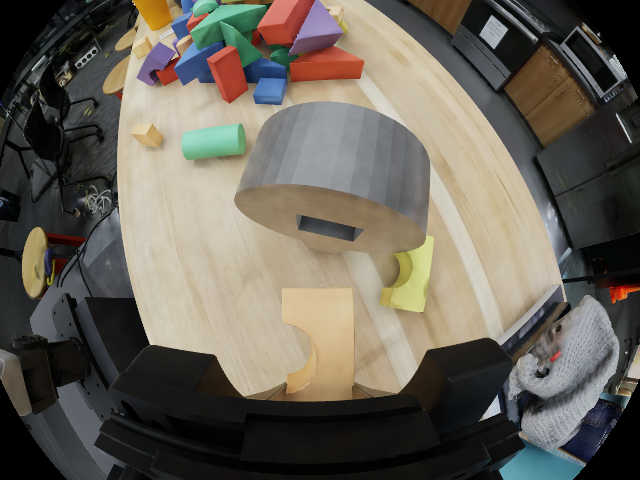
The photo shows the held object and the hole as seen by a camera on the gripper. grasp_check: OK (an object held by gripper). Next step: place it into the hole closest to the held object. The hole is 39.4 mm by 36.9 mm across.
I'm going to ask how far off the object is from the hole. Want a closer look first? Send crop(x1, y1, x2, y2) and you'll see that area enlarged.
crop(210, 160, 490, 440)
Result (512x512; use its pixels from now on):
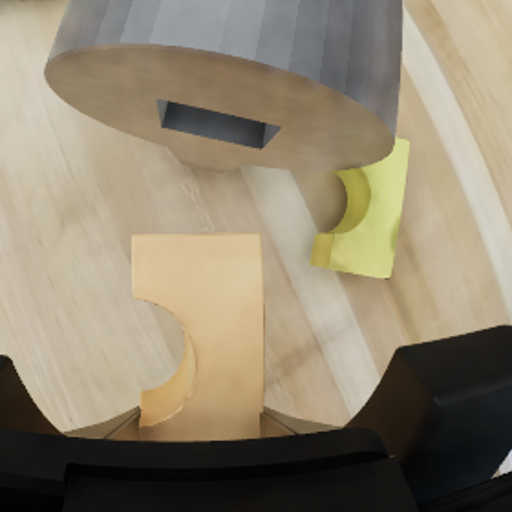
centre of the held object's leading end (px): (192, 234)
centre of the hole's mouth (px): (215, 127)
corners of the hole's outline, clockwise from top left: (155, 98), (282, 126), (261, 149), (161, 127)
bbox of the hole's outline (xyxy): [155, 98, 282, 149]
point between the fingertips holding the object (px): (195, 415)
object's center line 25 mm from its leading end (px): (193, 309)
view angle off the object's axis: 89.3°
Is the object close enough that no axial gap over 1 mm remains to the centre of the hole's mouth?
no
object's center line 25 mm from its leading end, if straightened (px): (175, 307)
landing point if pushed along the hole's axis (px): (215, 126)
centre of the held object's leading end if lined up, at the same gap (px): (191, 234)
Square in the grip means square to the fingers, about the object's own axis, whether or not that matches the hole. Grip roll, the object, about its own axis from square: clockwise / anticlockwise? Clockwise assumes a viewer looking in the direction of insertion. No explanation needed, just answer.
clockwise
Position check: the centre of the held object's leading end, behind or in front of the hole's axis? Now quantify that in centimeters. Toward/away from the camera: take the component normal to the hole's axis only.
Can't tell exactly from this view: somewhere between 0.60 cm in front and 0.50 cm behind. A closer look or another angle would help.
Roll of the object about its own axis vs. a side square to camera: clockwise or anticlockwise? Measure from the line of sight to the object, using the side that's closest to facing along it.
clockwise
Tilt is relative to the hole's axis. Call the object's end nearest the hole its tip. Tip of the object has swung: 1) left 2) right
1
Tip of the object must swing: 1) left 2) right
2
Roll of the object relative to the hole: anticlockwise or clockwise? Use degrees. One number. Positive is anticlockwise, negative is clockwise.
-4.5
